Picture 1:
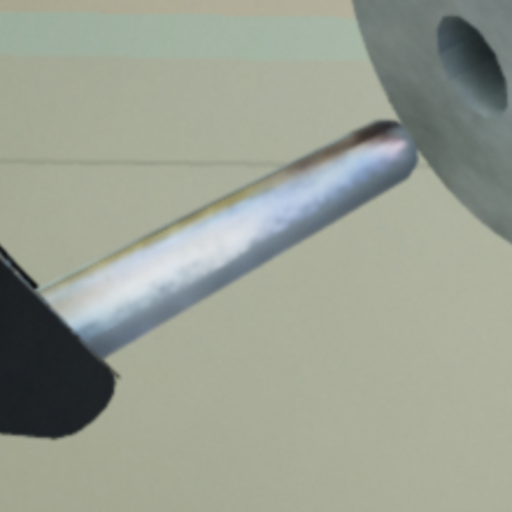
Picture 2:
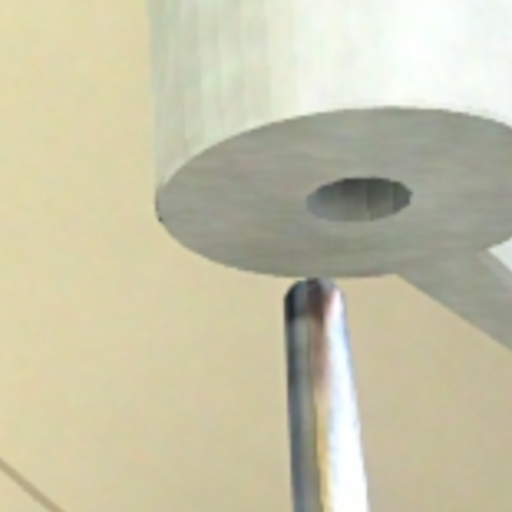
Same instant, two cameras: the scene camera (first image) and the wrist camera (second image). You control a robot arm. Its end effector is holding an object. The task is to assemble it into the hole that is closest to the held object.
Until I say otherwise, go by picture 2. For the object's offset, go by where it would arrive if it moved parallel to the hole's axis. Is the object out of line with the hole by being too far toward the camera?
No
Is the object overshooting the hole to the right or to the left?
left
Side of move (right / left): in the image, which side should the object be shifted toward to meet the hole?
Right
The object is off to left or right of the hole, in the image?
Left
